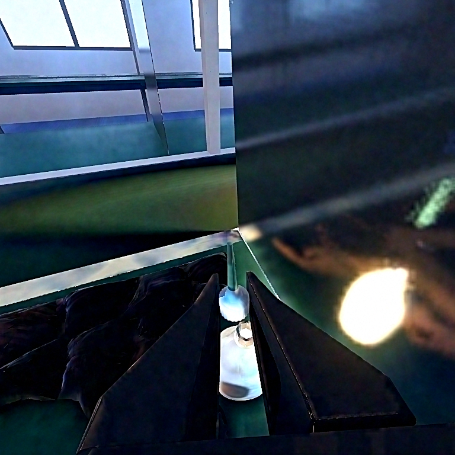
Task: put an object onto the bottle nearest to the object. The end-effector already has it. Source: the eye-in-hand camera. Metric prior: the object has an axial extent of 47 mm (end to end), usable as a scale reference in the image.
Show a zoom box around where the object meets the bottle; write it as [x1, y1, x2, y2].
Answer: [150, 250, 280, 380]
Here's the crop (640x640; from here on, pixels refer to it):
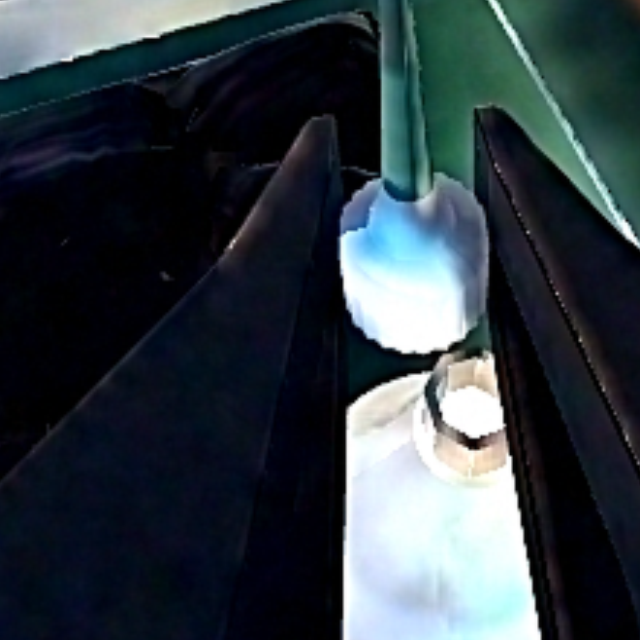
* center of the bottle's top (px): (474, 396)
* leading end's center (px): (416, 283)
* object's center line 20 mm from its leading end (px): (407, 169)
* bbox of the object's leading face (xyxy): [342, 219, 490, 355]
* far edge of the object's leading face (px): (424, 218)
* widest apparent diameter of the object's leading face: 149 px
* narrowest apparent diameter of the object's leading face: 137 px
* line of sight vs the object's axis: 31.2°
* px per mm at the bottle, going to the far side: 8.4
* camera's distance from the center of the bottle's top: 13.8 cm
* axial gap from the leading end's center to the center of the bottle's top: 20.5 mm
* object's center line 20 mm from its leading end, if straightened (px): (421, 173)
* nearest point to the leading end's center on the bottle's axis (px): (486, 307)
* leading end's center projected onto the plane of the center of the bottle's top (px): (412, 373)
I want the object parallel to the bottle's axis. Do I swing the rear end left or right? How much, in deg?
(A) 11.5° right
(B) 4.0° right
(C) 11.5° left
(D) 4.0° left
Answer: B
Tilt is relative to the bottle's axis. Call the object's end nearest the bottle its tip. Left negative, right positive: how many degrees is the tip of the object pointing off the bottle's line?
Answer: 4.0°
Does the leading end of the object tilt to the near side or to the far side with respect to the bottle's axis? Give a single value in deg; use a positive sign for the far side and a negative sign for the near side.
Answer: -0.9
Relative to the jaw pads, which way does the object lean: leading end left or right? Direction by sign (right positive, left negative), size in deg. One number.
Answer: +1.3
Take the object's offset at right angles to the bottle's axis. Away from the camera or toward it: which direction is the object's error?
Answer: Away from the camera.
